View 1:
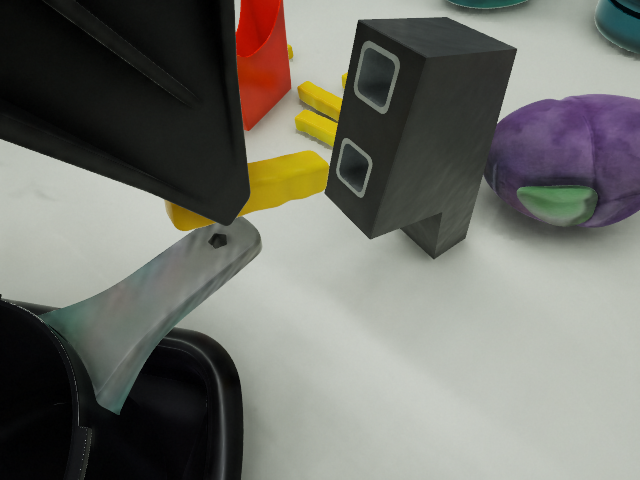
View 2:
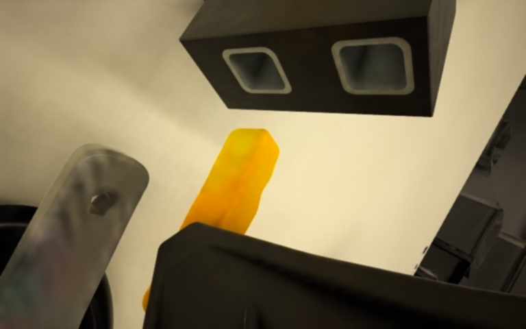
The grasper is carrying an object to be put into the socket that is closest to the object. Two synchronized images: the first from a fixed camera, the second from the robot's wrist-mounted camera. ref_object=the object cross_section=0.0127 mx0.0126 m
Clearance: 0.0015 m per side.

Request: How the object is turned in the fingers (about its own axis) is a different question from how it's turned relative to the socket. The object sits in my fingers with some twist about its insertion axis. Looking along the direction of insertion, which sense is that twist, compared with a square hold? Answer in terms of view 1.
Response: Clockwise
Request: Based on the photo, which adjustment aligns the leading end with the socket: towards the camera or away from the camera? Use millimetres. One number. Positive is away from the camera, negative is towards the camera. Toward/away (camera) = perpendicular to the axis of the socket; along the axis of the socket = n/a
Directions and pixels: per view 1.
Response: 9
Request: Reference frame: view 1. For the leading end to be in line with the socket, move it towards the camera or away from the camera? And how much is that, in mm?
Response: 9 mm away
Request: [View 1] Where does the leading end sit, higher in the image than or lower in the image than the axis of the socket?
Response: Higher
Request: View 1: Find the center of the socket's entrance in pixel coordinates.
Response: (353, 167)
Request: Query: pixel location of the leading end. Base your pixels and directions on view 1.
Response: (321, 169)
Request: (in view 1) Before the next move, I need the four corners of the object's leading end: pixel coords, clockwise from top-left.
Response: (315, 148), (332, 162), (328, 191), (312, 176)
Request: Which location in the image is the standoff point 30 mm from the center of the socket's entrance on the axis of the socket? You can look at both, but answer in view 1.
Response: (287, 185)
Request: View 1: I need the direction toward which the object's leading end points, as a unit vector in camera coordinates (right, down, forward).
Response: [0.82, -0.29, 0.49]
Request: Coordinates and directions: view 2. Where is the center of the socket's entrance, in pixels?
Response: (257, 72)
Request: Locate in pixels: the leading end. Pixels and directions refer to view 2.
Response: (259, 136)
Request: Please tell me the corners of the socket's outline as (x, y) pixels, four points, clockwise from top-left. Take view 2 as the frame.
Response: (225, 54), (268, 51), (287, 89), (247, 89)
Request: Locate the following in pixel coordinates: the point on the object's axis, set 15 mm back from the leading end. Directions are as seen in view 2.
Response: (238, 180)
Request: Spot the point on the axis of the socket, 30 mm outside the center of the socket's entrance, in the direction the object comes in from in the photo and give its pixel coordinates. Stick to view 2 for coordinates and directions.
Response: (215, 151)
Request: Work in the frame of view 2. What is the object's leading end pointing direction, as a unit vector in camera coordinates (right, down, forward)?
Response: [0.38, -0.83, 0.41]
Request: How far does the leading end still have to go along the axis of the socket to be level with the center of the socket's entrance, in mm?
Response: 20 mm
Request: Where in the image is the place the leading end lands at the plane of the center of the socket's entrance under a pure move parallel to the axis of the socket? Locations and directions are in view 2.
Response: (283, 84)
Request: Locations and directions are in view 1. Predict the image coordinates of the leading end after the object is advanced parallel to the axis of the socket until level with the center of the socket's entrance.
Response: (365, 158)
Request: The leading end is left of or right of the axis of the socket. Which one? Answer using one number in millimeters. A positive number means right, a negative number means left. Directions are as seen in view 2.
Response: 9
